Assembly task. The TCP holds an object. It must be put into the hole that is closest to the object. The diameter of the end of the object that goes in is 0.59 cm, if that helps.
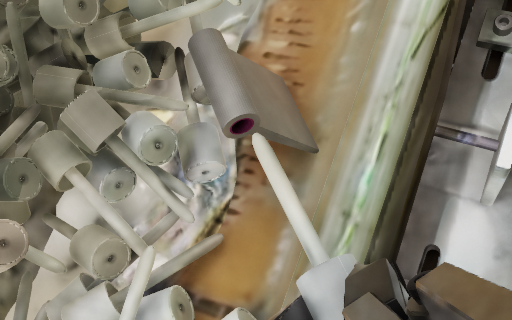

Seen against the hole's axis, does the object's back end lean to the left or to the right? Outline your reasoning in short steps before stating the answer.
Leading end at [255, 133]
50 mm back along its center line: [320, 260]
If it were straight, that would be at [312, 262]
The difference has a component of 8.3 px to the right
At about 3.26 px/mm, that's 8.3 / 3.26 = 2.5 mm
Its back end leans asin(2.5 / 50) = 3° that way, so its leading end points to the left
Answer: right
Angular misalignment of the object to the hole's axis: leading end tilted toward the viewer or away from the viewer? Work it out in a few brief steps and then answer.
Leading end at [255, 133]
50 mm back along its center line: [320, 260]
If it were straight, that would be at [312, 262]
The difference has a component of 2.3 px away from the viewer
At about 0.93 px/mm, that's 2.3 / 0.93 = 2.5 mm
Its back end leans asin(2.5 / 50) = 3° that way, so its leading end points toward the viewer
Answer: toward
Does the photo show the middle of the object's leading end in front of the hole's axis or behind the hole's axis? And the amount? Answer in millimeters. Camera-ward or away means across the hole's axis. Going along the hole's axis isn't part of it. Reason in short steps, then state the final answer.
Leading end at [255, 133], hole at [242, 126]
Gap along the axis ≈ 6.1 mm
Pushed straight in, it lands at [249, 120]
Its miss has a component of 2.7 px toward the viewer
Scale that way ≈ 1.52 px/mm
Offset = 2.7 / 1.52 = 1.8 mm
Answer: in front, 1.8 mm
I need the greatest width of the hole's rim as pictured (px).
22 px
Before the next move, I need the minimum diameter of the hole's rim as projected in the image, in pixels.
12 px
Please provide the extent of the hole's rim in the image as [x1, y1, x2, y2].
[231, 119, 252, 133]
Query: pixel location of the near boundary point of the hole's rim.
[239, 120]
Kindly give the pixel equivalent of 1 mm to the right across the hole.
2.8
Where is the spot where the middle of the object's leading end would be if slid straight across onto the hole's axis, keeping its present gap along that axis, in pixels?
[247, 139]
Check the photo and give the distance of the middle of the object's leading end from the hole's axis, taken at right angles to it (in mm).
3.6 mm
